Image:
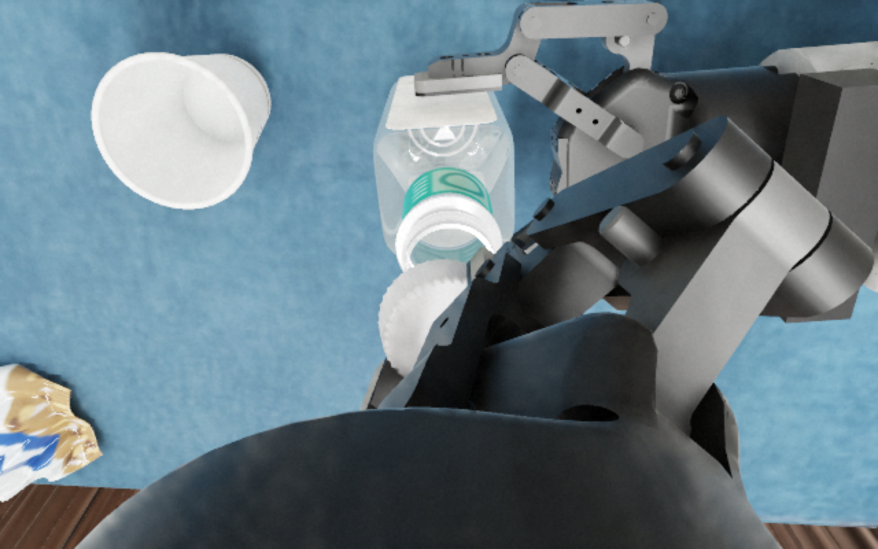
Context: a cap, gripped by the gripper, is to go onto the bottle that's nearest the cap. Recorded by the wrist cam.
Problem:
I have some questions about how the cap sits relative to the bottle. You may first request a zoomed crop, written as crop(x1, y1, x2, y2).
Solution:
crop(330, 200, 560, 430)
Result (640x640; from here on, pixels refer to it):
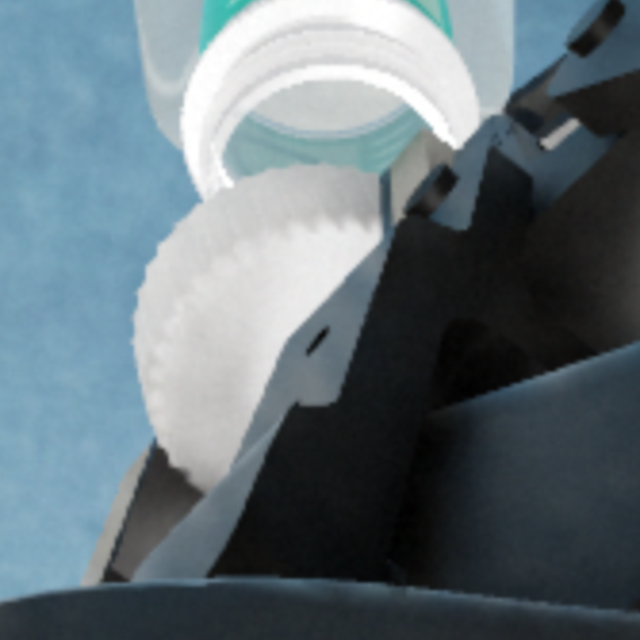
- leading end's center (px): (302, 317)
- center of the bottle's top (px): (332, 183)
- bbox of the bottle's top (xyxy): [204, 64, 460, 293]
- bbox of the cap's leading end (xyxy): [131, 159, 466, 462]
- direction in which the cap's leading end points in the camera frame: [-0.19, -0.41, 0.89]
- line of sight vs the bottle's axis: 27.3°
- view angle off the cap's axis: 30.0°
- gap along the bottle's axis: 0.022 m
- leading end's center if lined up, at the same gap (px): (337, 278)
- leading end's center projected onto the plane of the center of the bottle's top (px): (301, 219)
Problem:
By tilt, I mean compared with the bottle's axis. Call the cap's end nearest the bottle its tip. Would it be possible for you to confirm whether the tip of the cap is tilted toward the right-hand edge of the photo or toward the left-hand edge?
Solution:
It is tilted toward the left-hand edge.
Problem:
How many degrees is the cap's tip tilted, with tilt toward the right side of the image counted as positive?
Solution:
-10.7°
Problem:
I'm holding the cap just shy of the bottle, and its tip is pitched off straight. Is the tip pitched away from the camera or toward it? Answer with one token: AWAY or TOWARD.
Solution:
AWAY
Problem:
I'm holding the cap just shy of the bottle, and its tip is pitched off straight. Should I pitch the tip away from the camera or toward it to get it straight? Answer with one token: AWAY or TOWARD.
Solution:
TOWARD
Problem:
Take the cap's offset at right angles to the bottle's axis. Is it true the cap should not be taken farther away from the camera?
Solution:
Yes
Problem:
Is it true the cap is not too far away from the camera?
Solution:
No
